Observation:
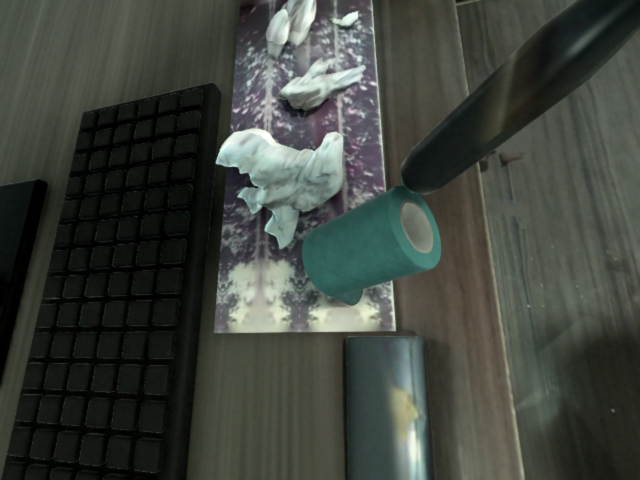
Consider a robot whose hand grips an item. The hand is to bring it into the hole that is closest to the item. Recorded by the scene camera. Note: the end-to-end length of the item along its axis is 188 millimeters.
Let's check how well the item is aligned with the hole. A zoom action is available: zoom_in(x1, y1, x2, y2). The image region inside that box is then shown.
zoom_in(280, 30, 610, 360)
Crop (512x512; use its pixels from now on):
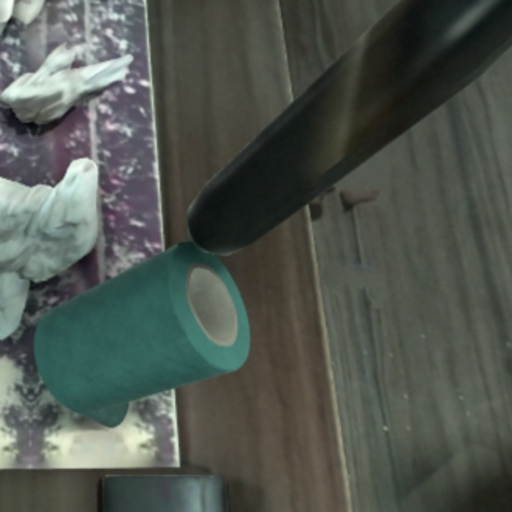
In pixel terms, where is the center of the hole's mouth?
(212, 303)
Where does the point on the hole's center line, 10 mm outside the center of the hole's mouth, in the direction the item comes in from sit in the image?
(247, 290)
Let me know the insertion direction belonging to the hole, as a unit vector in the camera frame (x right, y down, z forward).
[-0.67, 0.32, 0.67]
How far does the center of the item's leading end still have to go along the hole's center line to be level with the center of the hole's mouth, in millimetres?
2.6 mm
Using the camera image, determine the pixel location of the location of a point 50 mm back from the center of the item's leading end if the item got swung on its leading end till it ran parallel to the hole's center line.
(408, 134)
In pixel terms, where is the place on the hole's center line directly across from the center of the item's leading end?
(221, 300)
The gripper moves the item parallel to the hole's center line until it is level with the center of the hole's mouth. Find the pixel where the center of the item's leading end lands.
(191, 243)
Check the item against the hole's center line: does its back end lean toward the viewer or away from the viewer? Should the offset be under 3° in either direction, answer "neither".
toward
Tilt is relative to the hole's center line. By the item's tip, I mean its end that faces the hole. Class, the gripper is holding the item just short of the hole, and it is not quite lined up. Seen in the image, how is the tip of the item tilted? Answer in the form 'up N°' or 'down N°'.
down 11°
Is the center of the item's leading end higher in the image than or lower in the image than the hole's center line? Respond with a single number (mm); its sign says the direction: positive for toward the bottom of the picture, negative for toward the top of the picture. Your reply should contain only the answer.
-17.0
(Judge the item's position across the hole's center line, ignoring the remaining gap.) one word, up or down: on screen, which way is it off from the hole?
up
